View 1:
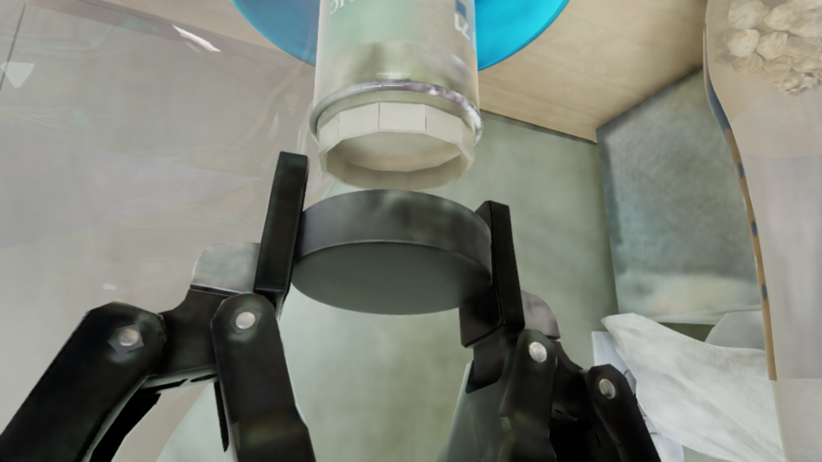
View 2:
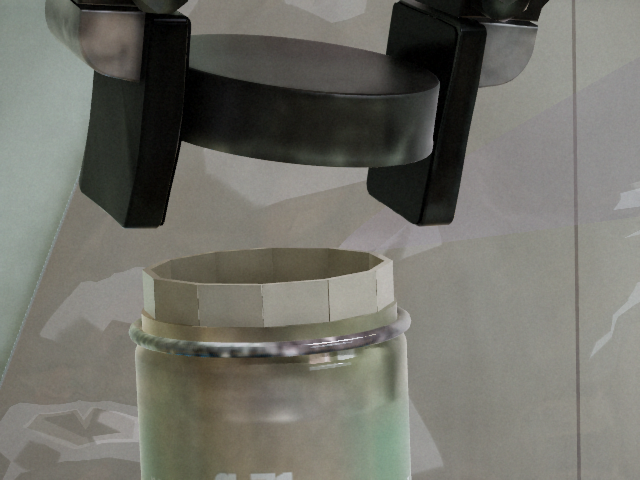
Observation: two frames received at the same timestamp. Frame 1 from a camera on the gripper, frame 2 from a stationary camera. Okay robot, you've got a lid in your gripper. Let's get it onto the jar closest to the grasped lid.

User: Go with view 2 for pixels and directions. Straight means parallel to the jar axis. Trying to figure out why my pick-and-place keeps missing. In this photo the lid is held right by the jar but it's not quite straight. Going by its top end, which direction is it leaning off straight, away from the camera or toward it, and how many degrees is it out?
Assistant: Toward the camera, 6°
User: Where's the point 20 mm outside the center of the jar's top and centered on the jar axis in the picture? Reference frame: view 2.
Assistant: (262, 152)
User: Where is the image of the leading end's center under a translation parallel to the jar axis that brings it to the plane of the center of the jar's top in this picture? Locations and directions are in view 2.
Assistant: (294, 266)
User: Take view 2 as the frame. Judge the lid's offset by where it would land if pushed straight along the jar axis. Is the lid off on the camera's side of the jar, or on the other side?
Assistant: the camera's side
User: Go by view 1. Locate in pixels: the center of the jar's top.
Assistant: (396, 165)
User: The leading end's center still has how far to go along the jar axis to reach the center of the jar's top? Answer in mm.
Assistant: 24 mm
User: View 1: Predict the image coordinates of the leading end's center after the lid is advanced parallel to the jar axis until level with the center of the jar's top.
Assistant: (393, 156)
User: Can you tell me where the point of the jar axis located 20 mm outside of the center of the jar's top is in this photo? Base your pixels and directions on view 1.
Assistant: (395, 233)
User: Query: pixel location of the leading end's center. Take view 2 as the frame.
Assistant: (289, 132)
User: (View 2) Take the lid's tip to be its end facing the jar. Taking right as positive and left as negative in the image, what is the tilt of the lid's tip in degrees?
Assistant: -9°
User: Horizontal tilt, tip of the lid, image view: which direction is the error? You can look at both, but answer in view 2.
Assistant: Left
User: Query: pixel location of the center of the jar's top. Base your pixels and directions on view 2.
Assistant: (267, 265)
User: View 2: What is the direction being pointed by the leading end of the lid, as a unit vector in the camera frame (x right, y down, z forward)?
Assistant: [-0.12, 0.96, 0.25]
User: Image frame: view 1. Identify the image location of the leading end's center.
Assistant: (392, 240)
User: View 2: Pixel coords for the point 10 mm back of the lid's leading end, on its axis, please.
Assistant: (295, 76)
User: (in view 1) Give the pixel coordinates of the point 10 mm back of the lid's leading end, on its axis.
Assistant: (391, 276)
